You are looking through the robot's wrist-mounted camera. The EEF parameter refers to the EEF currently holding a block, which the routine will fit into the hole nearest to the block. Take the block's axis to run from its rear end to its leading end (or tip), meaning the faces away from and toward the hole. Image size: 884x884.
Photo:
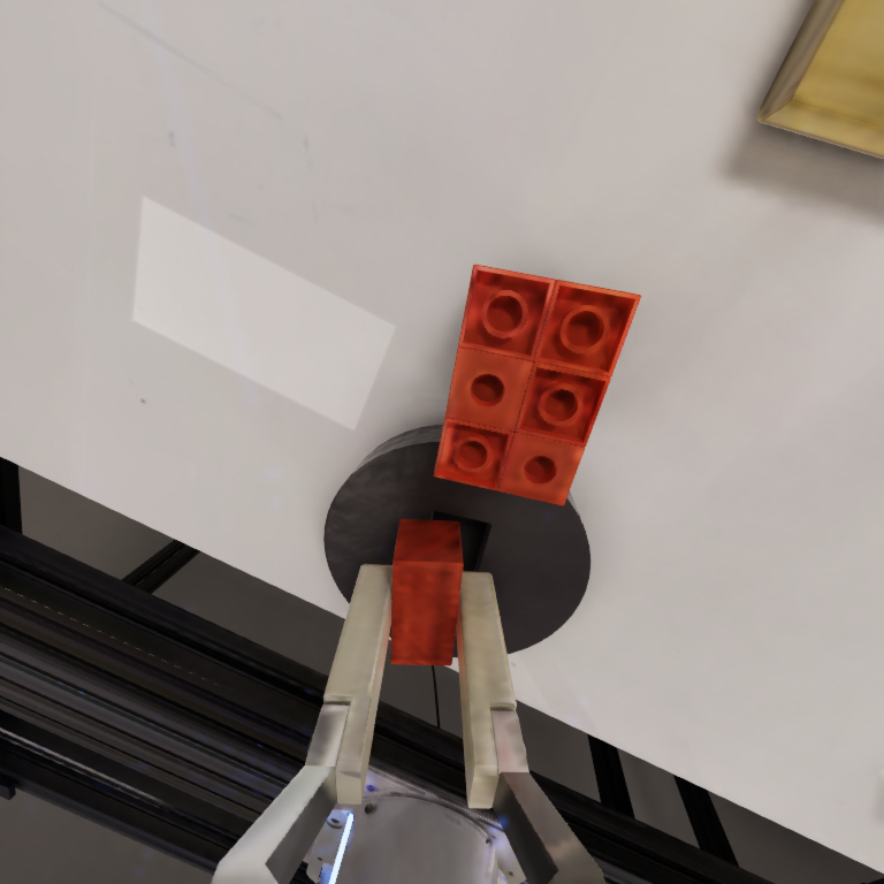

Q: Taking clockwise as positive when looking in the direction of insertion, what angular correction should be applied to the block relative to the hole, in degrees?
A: 6°
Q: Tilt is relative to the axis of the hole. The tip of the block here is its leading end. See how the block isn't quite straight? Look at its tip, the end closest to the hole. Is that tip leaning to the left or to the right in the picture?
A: Left
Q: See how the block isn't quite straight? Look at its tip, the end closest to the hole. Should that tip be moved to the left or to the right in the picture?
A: Right
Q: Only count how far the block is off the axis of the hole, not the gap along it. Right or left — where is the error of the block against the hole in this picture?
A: Left
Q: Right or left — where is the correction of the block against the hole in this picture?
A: Right
